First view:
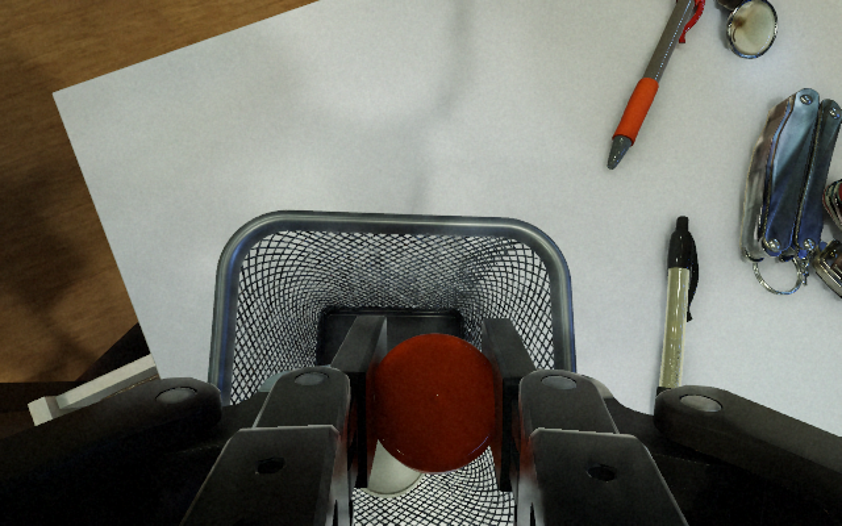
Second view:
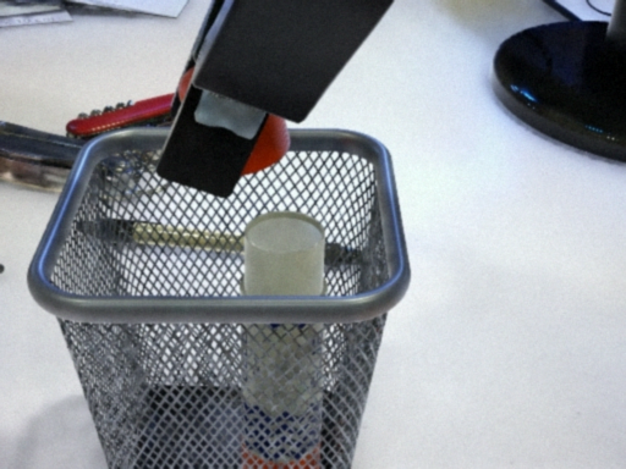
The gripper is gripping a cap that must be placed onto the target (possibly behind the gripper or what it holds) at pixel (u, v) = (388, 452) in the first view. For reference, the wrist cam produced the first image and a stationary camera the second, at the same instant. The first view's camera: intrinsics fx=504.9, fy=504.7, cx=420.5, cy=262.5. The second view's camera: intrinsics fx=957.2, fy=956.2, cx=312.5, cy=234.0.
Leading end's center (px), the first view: [434, 413]
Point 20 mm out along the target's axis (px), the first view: [389, 466]
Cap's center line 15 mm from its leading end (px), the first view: [435, 404]
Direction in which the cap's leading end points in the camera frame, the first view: [0.02, 0.39, 0.92]
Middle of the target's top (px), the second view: [284, 231]
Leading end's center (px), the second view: [244, 149]
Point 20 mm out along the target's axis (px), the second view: [285, 170]
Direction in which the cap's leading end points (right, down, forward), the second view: [0.17, 0.77, 0.61]
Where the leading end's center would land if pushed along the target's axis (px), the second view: [245, 211]
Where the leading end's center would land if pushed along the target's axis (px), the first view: [426, 406]
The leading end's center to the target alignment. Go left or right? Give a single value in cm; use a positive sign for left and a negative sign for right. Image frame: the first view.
1.06
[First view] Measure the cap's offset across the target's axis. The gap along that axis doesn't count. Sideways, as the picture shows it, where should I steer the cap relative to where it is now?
Further left
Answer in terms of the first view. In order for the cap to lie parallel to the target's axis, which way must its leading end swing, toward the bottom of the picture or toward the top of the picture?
Up
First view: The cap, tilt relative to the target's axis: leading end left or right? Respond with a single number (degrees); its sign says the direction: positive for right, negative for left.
5
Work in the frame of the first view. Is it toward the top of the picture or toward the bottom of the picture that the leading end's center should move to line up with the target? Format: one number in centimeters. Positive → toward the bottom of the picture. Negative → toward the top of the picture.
1.19
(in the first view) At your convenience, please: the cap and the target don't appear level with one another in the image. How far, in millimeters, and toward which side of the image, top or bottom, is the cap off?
Toward the top, 11.9 mm
